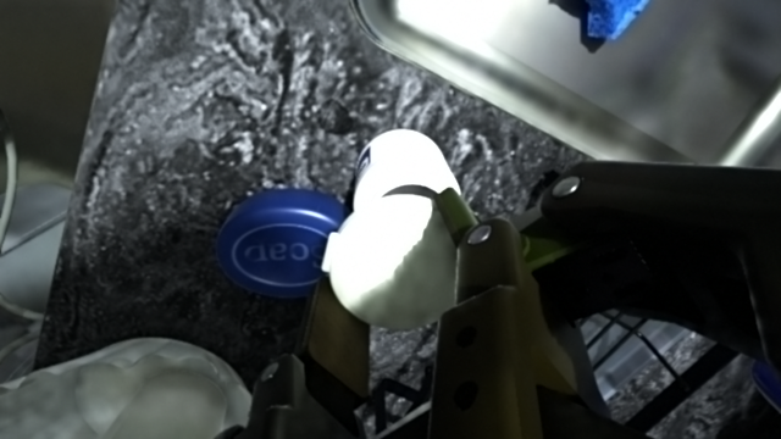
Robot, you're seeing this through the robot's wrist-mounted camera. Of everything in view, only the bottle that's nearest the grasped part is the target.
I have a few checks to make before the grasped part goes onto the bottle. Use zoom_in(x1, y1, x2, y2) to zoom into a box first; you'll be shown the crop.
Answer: zoom_in(280, 70, 620, 410)
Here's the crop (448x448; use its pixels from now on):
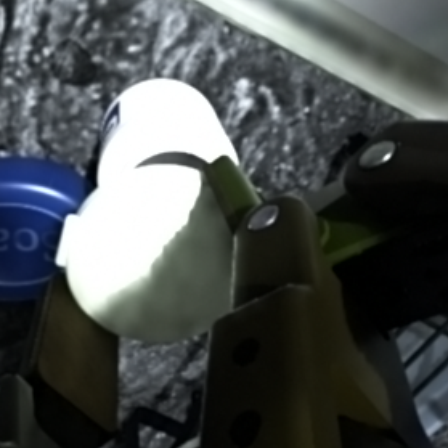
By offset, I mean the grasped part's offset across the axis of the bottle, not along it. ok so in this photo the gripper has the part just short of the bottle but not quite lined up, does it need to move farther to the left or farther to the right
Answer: farther to the right
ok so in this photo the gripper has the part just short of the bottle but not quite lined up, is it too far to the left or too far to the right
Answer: too far to the left
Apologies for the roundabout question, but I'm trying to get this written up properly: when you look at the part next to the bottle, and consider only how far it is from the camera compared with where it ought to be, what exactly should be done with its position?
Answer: Move it farther from the camera
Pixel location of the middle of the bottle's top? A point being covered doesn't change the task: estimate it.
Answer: (172, 200)
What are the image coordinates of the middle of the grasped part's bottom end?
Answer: (160, 249)
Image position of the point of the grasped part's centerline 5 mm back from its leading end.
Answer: (161, 260)
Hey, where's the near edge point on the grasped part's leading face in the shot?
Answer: (144, 166)
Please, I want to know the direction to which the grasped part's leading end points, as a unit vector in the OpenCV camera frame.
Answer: [-0.05, -0.42, 0.90]
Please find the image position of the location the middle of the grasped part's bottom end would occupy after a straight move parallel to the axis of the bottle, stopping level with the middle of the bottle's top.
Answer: (149, 173)
